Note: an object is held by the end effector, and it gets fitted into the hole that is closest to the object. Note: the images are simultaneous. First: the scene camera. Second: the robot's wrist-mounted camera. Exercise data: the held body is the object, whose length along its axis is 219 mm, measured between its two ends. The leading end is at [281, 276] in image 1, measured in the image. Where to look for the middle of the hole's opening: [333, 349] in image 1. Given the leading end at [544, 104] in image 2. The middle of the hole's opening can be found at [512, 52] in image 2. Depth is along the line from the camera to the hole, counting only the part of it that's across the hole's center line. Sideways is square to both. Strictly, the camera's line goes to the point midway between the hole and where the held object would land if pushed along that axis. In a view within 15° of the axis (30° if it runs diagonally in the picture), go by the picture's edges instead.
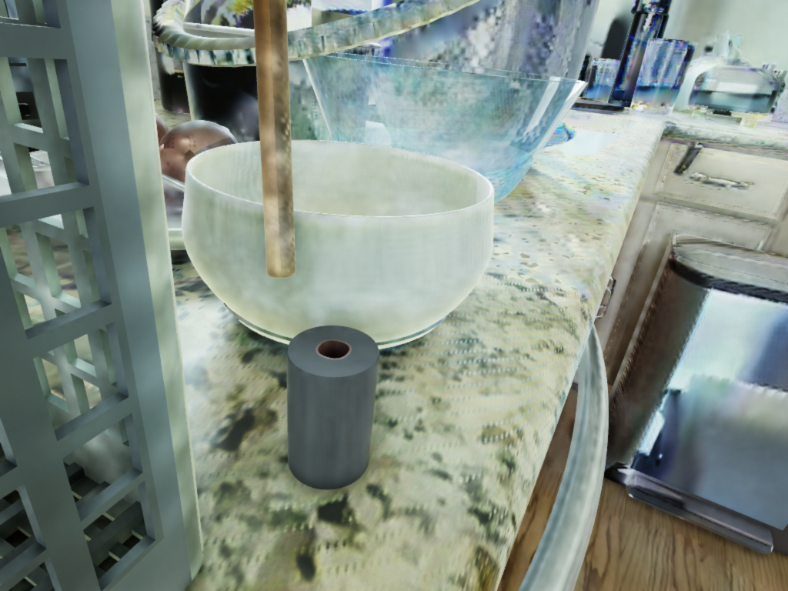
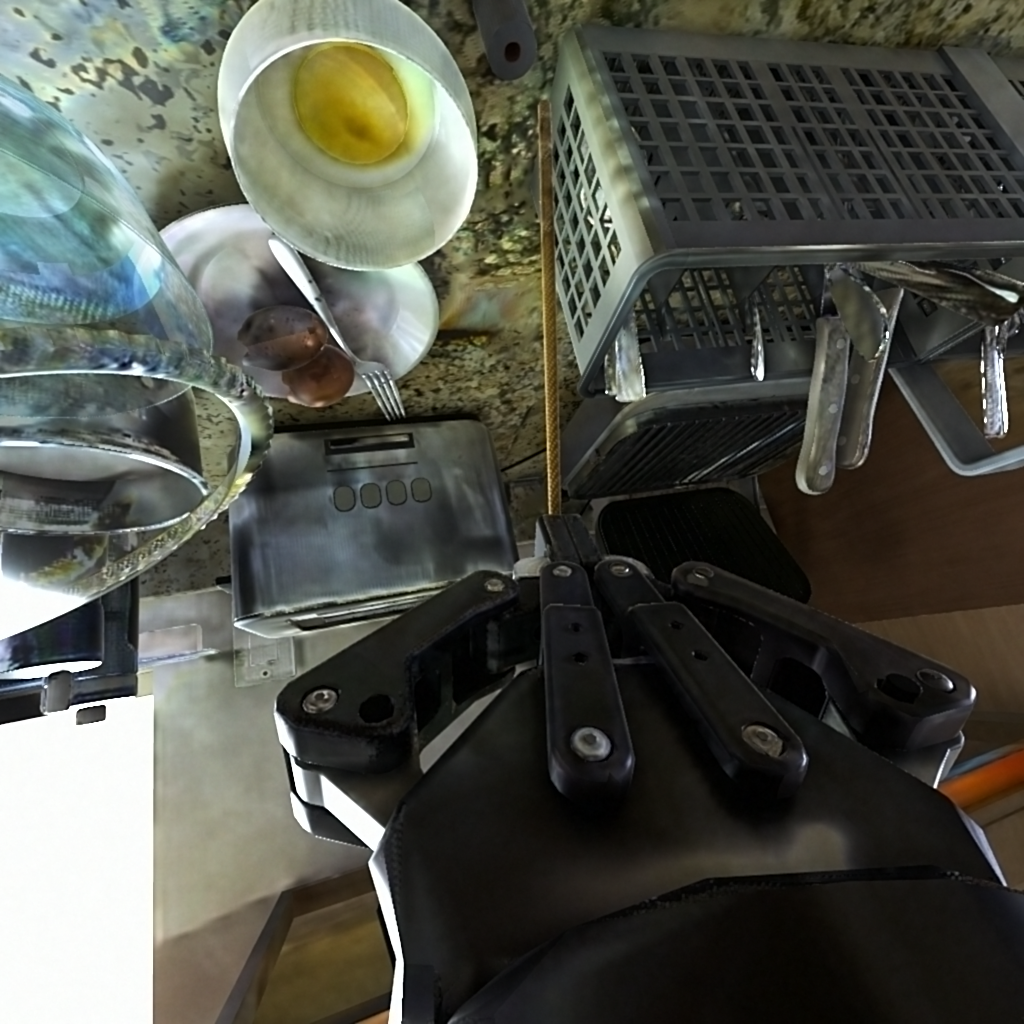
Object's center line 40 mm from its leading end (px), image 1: [271, 49]
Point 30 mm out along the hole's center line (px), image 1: [339, 223]
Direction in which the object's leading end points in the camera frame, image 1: [-0.02, 0.97, 0.25]
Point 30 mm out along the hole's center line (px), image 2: [528, 102]
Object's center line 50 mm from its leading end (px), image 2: [547, 210]
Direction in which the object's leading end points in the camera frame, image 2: [-0.01, -0.99, 0.16]
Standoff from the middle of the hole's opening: 21 mm
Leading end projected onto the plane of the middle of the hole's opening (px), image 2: [533, 70]
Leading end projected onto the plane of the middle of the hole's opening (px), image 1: [282, 363]
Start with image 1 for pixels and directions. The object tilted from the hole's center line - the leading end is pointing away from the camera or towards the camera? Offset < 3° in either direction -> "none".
Towards
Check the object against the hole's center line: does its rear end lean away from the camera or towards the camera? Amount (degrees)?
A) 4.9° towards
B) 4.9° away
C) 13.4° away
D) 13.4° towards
C
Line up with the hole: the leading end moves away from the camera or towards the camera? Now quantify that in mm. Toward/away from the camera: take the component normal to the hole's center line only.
Away, 5 mm
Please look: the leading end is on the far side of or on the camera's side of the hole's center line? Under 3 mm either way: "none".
Camera's side
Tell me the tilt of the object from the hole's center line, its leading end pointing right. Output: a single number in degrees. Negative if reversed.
2.4
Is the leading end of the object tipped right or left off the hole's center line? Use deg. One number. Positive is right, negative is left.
2.4
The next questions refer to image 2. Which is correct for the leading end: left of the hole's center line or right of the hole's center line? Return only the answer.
Right
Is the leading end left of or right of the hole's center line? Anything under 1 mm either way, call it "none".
Right
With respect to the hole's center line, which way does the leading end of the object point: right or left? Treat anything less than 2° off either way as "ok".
Right
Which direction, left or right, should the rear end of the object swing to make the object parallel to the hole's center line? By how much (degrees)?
Right, 13.2°
